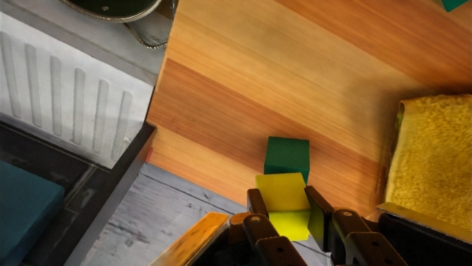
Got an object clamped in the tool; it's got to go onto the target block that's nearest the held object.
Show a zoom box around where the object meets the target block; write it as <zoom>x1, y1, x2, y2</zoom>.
<zoom>220, 140, 320, 240</zoom>
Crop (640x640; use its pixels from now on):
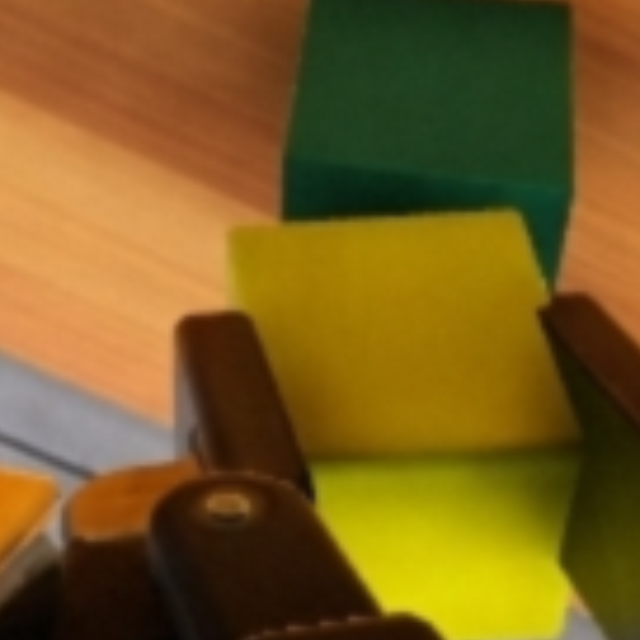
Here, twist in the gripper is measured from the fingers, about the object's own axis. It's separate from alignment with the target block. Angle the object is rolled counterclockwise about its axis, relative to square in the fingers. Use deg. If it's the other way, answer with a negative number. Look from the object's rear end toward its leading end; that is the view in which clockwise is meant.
2
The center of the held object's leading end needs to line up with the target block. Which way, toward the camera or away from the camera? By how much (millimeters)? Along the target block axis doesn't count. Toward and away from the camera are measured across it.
toward, 1.2 mm
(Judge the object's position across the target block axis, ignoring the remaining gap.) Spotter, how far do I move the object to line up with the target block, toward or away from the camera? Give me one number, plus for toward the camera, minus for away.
+1.2 mm
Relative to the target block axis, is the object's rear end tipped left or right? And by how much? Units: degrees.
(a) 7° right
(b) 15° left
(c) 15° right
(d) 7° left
c
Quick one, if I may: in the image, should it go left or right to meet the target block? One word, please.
right
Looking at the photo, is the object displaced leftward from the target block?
Yes
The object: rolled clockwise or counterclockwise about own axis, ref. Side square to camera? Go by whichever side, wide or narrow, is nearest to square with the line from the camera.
clockwise
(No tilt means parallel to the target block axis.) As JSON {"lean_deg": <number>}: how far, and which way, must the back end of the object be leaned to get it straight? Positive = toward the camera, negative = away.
{"lean_deg": -4}
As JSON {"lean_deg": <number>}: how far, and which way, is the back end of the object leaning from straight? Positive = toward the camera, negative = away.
{"lean_deg": 4}
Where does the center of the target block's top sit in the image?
(415,269)
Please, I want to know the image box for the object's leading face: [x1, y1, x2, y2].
[224, 205, 519, 417]
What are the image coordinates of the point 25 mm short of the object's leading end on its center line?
(412,519)
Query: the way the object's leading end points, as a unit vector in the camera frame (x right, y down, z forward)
[-0.05, -0.58, 0.81]
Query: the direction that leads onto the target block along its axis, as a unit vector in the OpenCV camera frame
[0.20, -0.63, 0.75]
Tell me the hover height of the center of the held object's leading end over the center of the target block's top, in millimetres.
6.2 mm
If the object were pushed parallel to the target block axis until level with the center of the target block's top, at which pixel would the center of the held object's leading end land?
(369,271)
